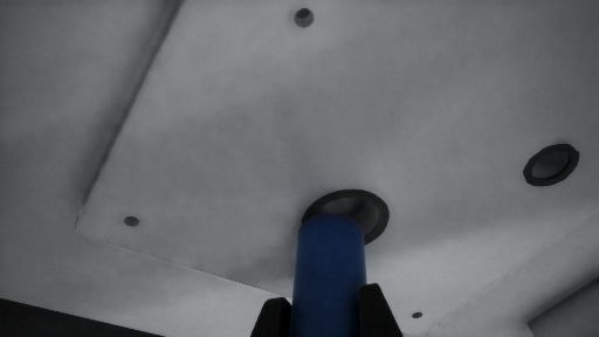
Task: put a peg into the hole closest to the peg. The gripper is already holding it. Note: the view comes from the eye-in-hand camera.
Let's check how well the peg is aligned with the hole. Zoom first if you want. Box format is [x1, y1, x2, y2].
[200, 127, 410, 337]
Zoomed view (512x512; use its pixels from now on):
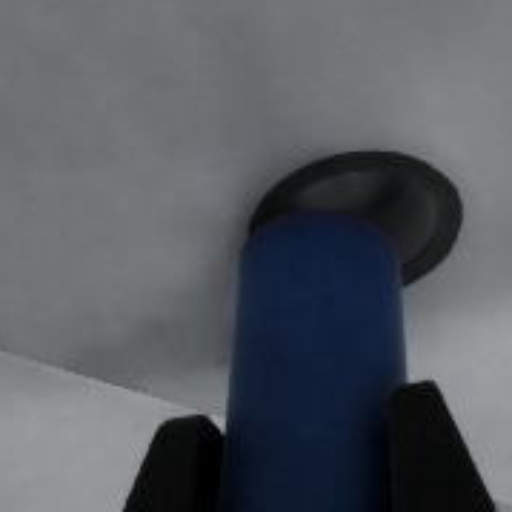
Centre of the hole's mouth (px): x=355, y=231
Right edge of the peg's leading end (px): x=399, y=254
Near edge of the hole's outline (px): x=344, y=172
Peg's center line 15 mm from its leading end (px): x=320, y=388
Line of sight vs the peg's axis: 48°
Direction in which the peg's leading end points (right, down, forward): [0.04, -0.64, 0.77]
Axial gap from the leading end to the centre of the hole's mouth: 2 mm
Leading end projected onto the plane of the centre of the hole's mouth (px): x=315, y=246
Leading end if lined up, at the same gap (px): x=359, y=247
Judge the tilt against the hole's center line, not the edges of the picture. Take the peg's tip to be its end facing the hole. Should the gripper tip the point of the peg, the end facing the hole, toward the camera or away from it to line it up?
Toward the camera
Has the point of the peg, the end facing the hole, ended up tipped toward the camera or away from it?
Away from it
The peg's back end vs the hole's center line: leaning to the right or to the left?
Left
